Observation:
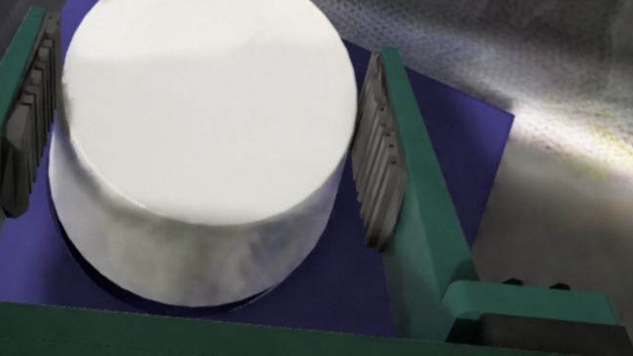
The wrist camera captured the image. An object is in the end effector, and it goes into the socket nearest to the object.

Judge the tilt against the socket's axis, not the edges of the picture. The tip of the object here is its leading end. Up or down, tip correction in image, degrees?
Up 10°
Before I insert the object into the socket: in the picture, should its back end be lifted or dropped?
Dropped
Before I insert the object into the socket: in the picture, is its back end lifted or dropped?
Lifted
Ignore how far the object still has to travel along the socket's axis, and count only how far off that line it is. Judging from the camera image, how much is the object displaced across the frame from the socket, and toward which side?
1 mm toward the right
